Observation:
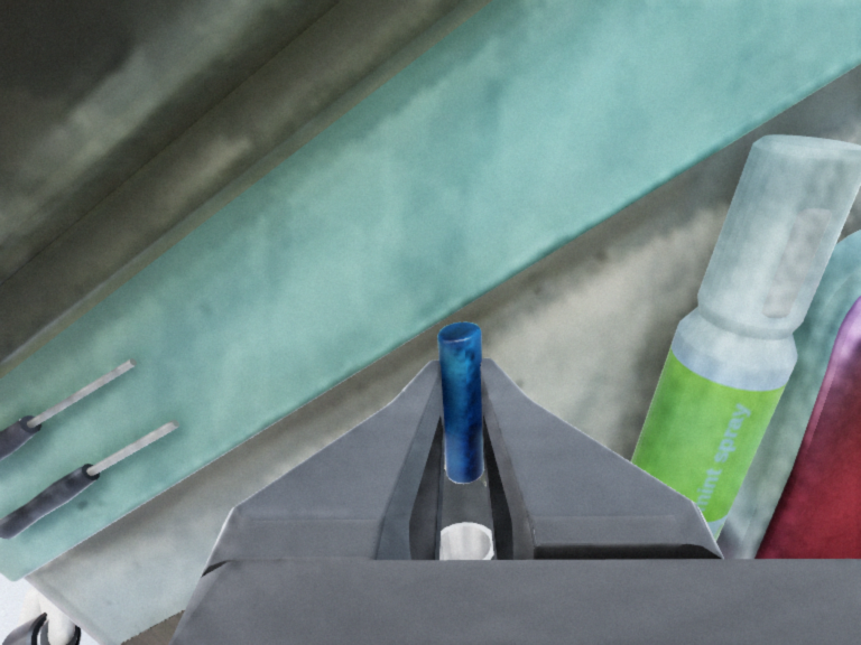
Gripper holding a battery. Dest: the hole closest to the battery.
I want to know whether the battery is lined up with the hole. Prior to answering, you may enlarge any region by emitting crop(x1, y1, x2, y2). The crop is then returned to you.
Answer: crop(360, 340, 650, 630)
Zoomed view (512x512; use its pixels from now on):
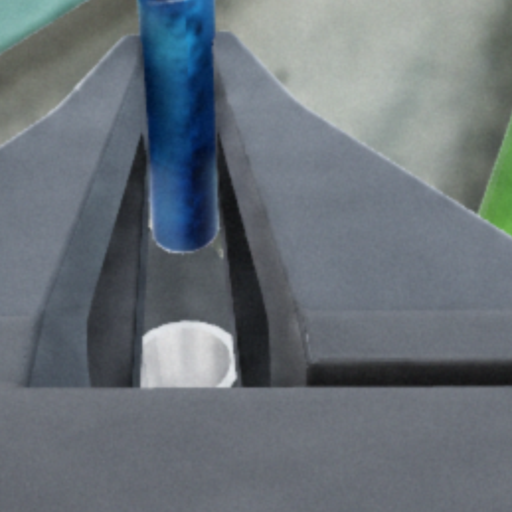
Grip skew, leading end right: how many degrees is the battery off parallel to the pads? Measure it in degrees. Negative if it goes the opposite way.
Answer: 0
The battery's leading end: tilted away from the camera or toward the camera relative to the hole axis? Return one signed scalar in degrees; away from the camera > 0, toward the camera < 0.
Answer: 6
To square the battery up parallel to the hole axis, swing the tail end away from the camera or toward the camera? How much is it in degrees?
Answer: away, 6°
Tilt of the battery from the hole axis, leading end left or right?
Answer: left
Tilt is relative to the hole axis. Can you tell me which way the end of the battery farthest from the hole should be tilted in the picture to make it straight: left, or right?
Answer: Left
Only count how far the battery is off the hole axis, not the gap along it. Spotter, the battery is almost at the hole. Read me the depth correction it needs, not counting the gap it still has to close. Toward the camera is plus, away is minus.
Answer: +2 mm
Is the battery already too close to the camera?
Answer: No
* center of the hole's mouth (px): x=180, y=363
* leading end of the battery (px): x=186, y=233
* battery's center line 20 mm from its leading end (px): x=180, y=124
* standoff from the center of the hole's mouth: 23 mm
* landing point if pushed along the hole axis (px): x=200, y=350
